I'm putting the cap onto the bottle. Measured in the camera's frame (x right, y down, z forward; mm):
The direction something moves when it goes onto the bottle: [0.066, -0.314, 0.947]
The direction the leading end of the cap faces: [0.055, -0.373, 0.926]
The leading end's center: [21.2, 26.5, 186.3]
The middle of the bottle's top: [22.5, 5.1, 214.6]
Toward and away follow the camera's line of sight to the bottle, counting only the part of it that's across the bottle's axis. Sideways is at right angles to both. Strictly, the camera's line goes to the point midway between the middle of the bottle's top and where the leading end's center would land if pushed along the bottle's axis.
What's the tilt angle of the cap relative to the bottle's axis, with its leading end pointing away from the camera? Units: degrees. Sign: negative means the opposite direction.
-3.6

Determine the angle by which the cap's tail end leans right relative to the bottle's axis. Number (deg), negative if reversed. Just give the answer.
0.2

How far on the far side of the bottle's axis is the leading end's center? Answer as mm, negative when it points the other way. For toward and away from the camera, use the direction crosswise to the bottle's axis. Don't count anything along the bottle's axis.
11.5
